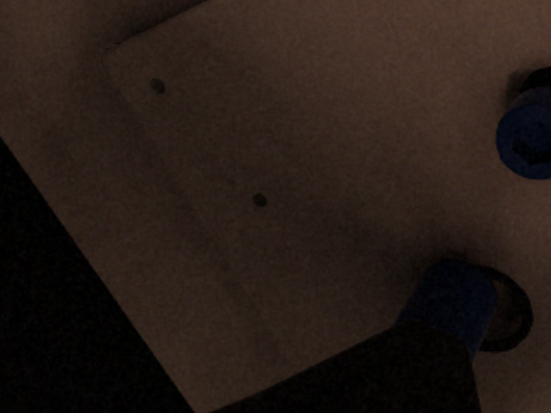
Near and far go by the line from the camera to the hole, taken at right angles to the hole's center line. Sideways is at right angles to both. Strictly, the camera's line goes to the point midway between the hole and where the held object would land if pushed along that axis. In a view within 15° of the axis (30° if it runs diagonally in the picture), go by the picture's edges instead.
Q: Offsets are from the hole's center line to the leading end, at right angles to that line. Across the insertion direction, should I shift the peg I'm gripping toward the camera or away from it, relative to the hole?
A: I should shift it away from the camera.
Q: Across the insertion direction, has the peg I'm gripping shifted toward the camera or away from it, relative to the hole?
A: It has shifted toward the camera.
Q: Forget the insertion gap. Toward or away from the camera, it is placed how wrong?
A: Too much toward the camera
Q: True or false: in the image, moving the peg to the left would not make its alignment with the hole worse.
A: False
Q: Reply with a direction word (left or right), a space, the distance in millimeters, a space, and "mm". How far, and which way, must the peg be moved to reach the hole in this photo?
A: right 6 mm
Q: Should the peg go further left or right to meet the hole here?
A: right
